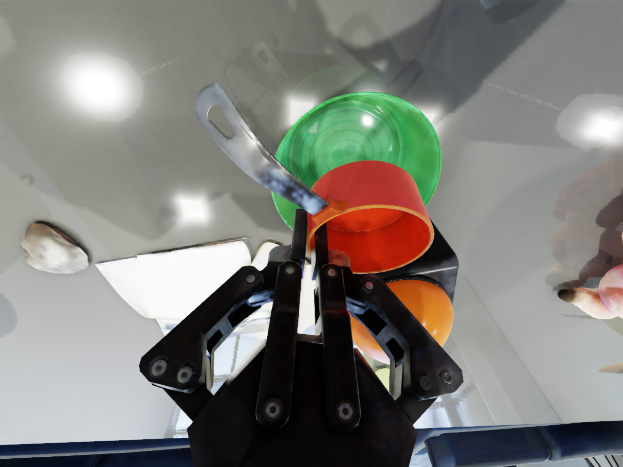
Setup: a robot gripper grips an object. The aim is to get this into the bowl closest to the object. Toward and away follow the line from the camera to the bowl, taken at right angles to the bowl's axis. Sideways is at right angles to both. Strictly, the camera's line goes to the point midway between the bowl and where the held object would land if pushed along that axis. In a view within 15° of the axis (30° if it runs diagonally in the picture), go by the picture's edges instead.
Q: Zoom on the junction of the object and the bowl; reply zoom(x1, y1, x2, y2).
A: zoom(190, 10, 500, 320)
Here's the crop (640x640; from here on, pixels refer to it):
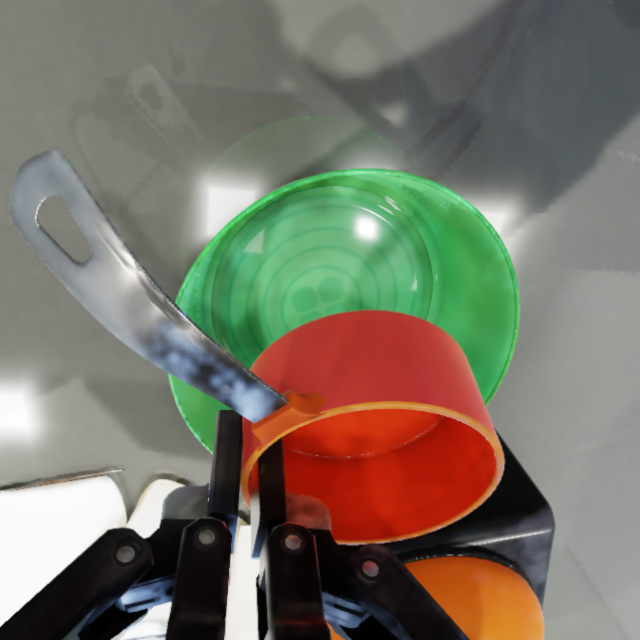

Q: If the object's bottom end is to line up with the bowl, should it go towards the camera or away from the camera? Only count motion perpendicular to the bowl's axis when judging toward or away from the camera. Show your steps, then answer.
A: Leading end at [347, 389], bowl at [341, 362]
Gap along the axis ≈ 15.4 mm
Pushed straight in, it lands at [339, 365]
Its miss has a component of 1.7 px away from the camera
Scale that way ≈ 2.52 px/mm
Offset = 1.7 / 2.52 = 0.7 mm
Answer: towards

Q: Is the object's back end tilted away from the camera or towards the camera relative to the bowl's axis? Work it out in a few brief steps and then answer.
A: Leading end at [347, 389]
30 mm back along its center line: [359, 468]
If it were straight, that would be at [368, 446]
The difference has a component of 20.8 px away from the camera
At about 2.65 px/mm, that's 20.8 / 2.65 = 7.8 mm
Its back end leans asin(7.8 / 30) = 15° that way, so its leading end points towards the camera
Answer: away

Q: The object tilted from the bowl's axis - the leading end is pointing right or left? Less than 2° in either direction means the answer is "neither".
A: right

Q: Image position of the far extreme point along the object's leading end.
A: [372, 444]

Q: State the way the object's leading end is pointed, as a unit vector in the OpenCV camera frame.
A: [-0.02, -0.83, 0.55]

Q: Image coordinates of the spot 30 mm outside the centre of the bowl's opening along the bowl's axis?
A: [359, 412]
